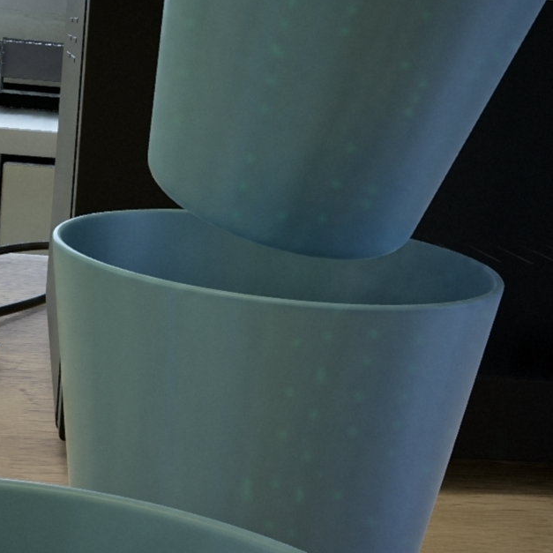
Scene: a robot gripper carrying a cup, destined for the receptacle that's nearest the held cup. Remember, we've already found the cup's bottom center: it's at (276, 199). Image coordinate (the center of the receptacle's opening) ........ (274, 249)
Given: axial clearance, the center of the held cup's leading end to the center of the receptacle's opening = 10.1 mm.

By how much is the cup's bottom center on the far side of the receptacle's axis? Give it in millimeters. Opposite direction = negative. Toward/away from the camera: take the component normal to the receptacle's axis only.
0
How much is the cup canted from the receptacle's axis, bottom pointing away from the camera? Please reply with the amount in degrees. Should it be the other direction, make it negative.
+13
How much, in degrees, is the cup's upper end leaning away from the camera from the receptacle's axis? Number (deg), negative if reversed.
-13
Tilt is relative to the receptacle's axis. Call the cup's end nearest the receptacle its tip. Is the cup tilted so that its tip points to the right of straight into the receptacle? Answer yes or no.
no
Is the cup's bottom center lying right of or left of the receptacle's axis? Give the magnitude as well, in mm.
left, 1 mm
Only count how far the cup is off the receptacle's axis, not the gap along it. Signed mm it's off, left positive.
1 mm
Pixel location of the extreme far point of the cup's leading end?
(286, 157)
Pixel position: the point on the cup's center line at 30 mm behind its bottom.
(323, 53)
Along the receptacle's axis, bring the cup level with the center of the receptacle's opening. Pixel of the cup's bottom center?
(270, 249)
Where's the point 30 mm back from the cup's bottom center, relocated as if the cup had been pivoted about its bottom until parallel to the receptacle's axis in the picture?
(294, 43)
